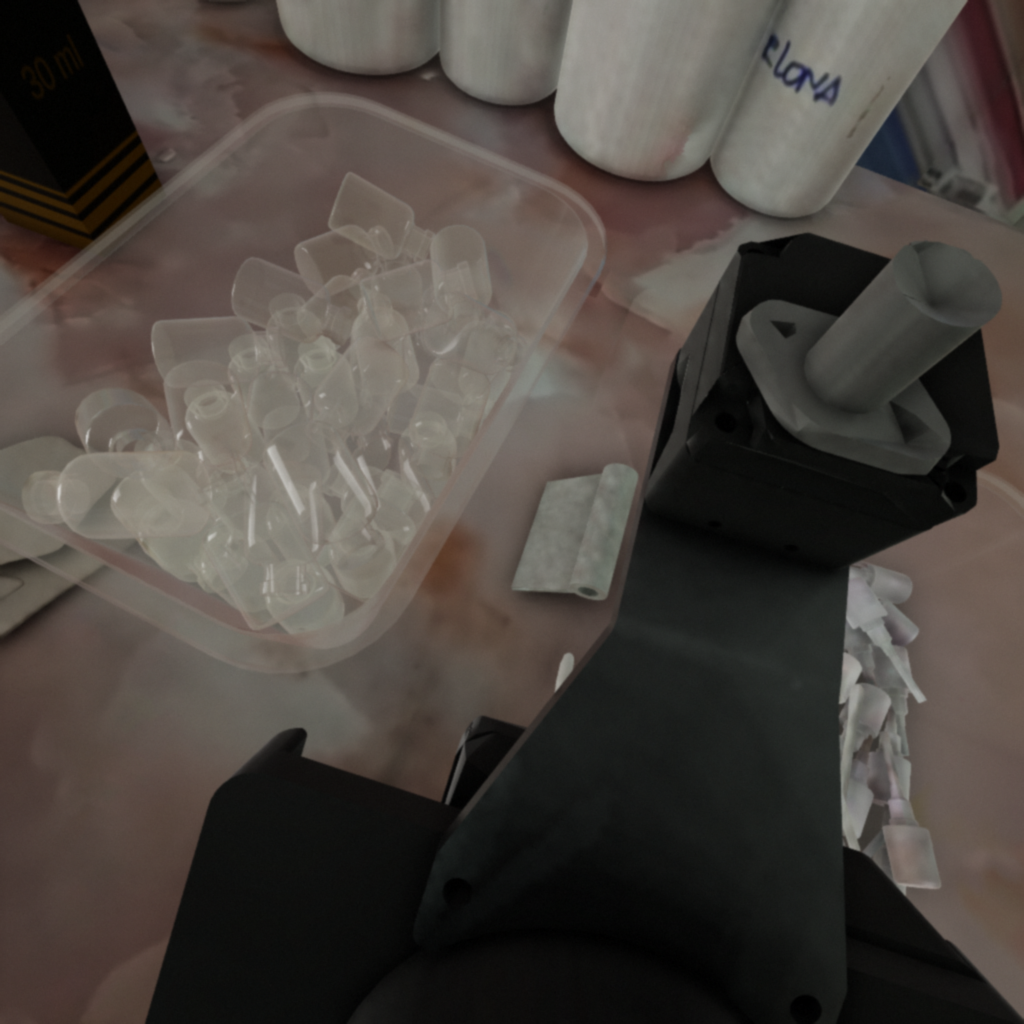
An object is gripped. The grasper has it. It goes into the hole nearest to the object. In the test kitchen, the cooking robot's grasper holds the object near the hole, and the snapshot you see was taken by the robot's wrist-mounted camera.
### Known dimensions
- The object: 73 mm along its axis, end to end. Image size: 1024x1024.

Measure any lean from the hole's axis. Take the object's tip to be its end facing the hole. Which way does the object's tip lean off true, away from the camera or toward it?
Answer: Toward
